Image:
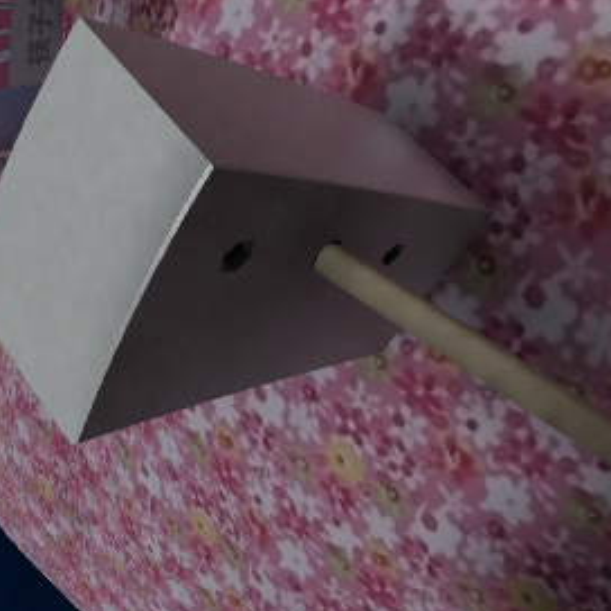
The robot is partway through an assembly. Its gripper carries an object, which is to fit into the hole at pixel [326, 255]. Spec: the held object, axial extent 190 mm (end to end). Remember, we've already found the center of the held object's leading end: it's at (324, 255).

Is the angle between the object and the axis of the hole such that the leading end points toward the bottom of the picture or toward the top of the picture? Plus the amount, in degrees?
down, 11 degrees

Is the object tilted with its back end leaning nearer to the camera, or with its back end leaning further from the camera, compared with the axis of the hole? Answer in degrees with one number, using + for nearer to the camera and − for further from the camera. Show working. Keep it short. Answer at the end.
If it were straight, the object would be seen about 65° from end-on
It's seen about 67° from end-on
Its back end leans 67 - 65 = 2° further from the camera, so its leading end points nearer to the camera
Answer: -2

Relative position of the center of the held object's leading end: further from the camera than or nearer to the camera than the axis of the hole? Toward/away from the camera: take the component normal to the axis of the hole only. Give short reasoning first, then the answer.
Leading end at (324, 255), hole at (326, 255)
Gap along the axis ≈ 3.2 mm
Pushed straight in, it lands at (309, 240)
Its miss has a component of 22.4 px nearer to the camera
Scale that way ≈ 3.0 px/mm
Offset = 22.4 / 3.0 = 7.5 mm
Answer: nearer

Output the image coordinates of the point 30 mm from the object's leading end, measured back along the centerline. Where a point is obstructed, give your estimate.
(508, 374)

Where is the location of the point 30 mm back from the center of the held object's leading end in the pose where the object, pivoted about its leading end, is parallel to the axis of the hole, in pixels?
(478, 410)

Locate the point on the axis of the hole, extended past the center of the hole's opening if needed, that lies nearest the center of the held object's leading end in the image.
(340, 269)
